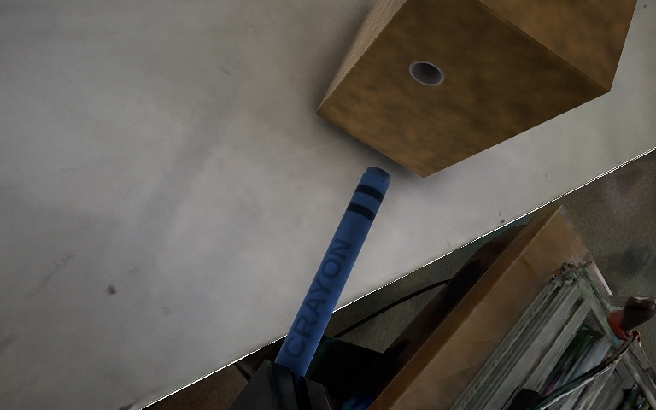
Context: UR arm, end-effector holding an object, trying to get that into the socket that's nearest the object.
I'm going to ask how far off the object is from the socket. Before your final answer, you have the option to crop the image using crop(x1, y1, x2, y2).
crop(210, 0, 510, 300)
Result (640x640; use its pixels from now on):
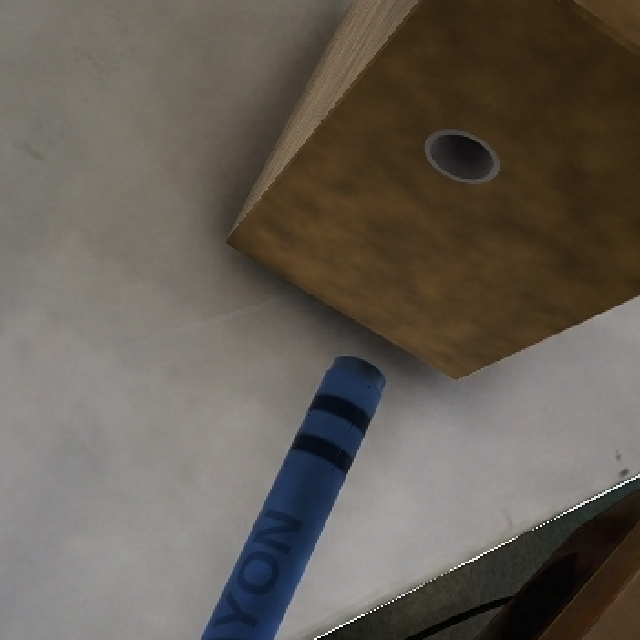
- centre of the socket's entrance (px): [461, 157]
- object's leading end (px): [360, 369]
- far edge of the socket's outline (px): [453, 175]
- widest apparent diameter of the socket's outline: 66 px
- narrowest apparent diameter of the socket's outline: 40 px
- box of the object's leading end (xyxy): [334, 353, 387, 384]
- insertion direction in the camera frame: [0.41, -0.86, 0.30]
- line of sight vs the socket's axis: 54.4°
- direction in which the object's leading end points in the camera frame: [0.42, -0.86, 0.30]
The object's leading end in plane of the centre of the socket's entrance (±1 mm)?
no
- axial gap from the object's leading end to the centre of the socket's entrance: 0.0315 m
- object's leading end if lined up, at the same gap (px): [372, 355]
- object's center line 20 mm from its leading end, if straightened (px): [298, 505]
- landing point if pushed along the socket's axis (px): [447, 176]
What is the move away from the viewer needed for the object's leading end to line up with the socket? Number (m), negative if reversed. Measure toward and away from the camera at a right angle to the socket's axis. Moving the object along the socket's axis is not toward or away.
-0.0052
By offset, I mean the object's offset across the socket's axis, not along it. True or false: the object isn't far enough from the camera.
False
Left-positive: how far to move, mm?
-0.7 mm
